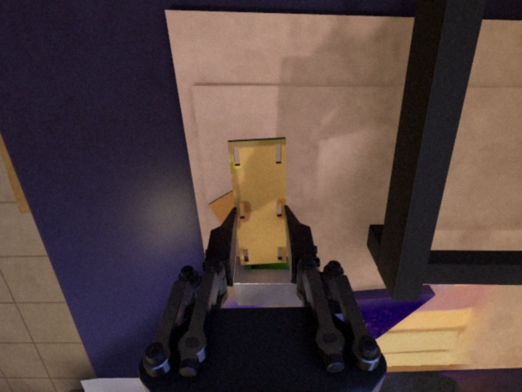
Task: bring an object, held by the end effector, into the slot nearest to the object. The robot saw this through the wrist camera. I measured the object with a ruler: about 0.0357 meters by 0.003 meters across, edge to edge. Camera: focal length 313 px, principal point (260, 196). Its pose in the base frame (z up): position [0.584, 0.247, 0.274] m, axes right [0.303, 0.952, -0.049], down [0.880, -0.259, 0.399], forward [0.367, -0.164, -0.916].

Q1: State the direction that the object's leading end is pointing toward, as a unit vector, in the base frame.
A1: [0.95, -0.26, -0.16]
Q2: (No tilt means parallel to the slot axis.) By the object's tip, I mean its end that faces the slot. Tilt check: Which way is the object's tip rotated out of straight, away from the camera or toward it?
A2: The tip is rotated 14.5° toward the camera.
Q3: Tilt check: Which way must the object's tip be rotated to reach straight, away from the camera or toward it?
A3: The tip must be rotated 14.5° away from the camera.
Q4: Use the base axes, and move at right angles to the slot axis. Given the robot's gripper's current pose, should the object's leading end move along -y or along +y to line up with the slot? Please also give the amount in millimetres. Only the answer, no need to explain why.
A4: 9 mm +y
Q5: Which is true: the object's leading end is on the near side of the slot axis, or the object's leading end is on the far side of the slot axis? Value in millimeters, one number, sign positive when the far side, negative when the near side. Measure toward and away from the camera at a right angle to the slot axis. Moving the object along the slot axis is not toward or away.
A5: 0
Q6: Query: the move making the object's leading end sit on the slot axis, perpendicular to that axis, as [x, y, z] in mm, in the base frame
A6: [2.7, 9.0, 0.0]
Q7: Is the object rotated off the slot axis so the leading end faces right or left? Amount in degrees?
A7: 0.8° right
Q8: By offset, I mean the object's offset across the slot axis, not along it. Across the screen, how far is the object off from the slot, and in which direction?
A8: 9 mm to the left
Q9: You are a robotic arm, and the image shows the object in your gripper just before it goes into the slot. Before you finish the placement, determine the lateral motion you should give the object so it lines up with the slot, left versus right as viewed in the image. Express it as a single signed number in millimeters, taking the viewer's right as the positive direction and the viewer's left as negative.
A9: +9 mm
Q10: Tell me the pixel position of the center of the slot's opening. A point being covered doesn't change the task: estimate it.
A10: (275, 264)
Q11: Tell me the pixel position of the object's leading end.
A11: (263, 262)
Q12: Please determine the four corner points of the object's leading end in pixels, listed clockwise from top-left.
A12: (240, 262), (285, 259), (286, 262), (240, 265)
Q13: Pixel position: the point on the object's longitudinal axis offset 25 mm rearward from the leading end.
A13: (262, 237)
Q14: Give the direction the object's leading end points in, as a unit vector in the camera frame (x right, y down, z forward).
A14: [0.04, 0.84, 0.54]
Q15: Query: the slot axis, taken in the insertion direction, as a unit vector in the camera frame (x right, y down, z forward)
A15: [0.03, 0.68, 0.73]
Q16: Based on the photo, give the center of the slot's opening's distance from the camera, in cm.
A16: 25.5 cm
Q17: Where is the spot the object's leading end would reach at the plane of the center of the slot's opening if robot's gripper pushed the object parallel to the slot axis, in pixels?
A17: (263, 264)
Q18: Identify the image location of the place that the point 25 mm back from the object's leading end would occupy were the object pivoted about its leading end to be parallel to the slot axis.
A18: (262, 244)
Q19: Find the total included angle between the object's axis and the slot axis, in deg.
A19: 14.5
